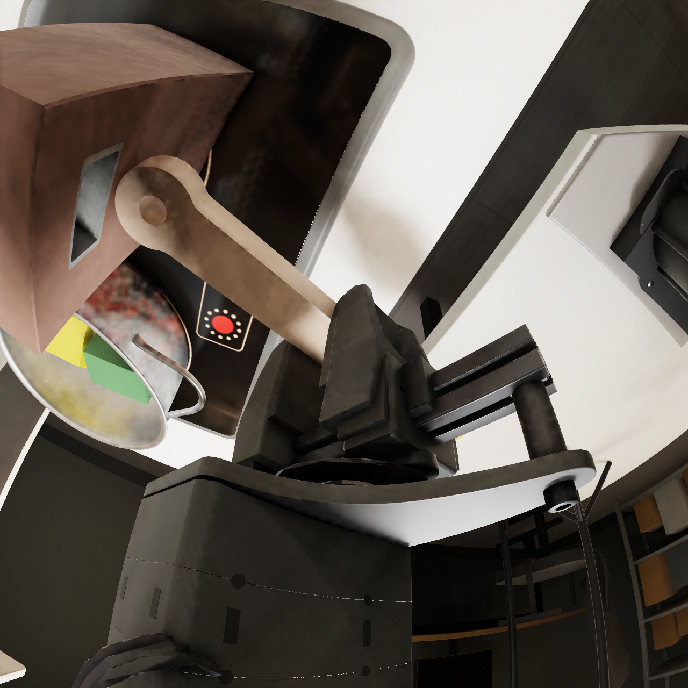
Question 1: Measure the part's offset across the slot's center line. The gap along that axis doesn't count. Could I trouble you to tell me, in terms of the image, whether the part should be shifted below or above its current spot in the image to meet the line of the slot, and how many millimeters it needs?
Below, 10 mm
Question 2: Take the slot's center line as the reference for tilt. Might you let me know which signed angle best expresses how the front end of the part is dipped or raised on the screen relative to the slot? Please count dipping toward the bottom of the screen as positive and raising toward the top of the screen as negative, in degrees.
-6°
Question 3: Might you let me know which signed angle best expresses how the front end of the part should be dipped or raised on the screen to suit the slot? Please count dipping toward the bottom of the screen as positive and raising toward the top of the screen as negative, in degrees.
+6°
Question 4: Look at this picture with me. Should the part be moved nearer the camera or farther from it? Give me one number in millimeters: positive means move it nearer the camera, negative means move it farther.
+7 mm
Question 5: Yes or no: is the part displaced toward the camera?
No
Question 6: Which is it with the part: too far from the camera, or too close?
Too far from the camera, 7 mm.
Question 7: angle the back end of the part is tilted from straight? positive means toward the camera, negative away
-10°
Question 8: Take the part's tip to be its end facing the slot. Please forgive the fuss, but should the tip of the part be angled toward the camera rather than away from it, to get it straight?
No
